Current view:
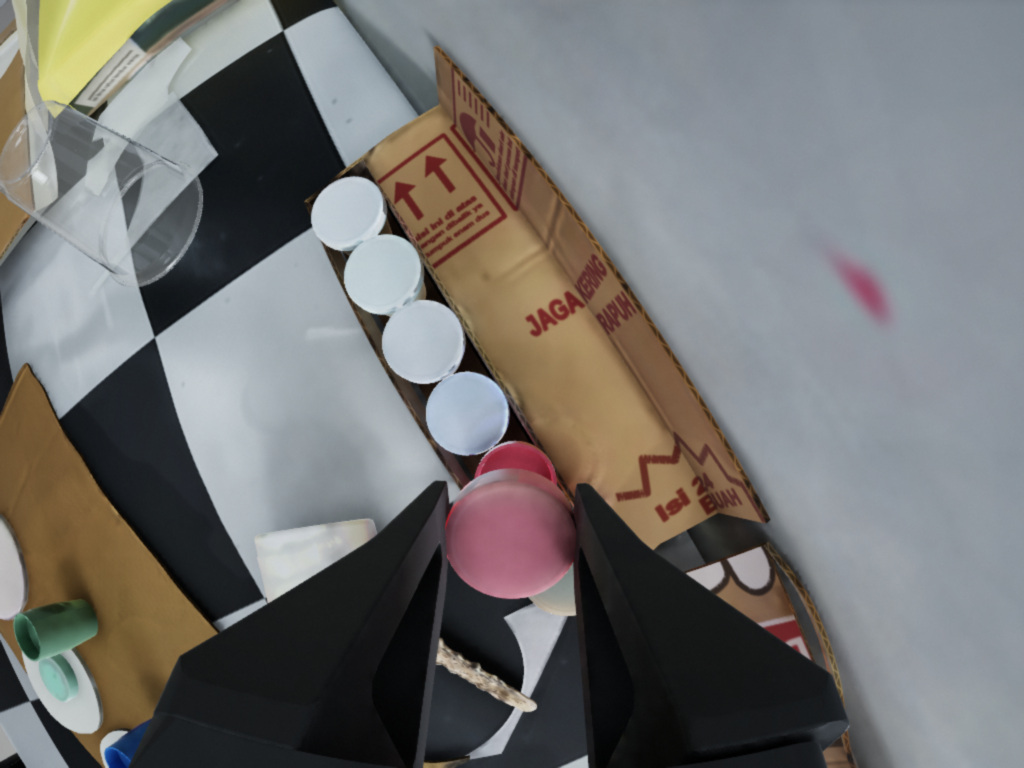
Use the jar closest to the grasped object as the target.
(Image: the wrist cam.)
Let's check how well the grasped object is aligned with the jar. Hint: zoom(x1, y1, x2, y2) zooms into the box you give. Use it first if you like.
zoom(420, 380, 630, 590)
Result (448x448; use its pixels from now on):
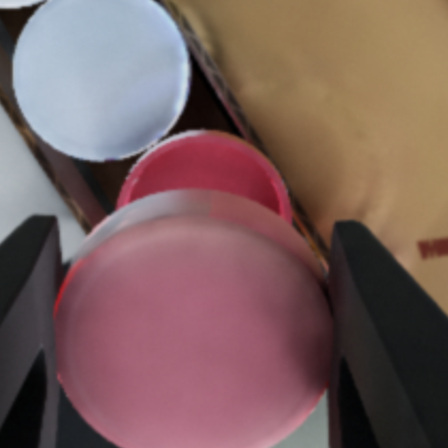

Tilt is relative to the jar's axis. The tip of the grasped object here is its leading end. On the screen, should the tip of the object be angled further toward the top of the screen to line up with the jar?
No

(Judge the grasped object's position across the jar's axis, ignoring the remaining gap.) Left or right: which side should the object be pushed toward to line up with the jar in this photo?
right

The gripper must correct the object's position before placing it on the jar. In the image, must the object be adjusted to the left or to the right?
To the right

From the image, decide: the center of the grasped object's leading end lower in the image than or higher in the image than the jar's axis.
lower

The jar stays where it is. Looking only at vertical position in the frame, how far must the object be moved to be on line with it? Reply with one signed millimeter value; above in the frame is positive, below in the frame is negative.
+7 mm
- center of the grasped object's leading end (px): (195, 314)
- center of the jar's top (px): (203, 223)
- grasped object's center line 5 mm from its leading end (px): (194, 333)
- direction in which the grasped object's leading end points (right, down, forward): [0.02, -0.15, 0.99]
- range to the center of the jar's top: 15.4 cm

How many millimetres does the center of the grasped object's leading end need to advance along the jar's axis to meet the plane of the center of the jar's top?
Can't tell exactly from nearly end-on: roughly 20 to 37 mm. A look from the side would help.
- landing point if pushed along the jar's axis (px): (197, 275)
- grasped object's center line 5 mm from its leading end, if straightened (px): (194, 322)
